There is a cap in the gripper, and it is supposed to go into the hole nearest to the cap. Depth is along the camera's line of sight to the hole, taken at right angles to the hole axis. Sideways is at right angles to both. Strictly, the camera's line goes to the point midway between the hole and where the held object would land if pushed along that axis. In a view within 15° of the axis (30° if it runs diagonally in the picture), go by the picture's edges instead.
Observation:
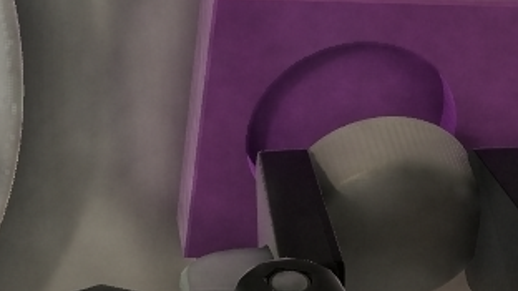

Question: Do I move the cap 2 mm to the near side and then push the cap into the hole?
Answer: No. Tilt the cap's rear end 3 deg right and 3 deg to the near side, pivoting on its leading end. Then make that move, and guide it straight in.
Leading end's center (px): (377, 192)
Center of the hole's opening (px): (351, 135)
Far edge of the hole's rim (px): (384, 210)
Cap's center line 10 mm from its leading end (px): (393, 237)
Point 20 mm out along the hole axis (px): (384, 211)
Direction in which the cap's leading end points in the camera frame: [-0.04, -0.53, 0.84]
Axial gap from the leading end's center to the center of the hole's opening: 13 mm
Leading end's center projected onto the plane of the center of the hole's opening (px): (355, 143)
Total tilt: 4 deg
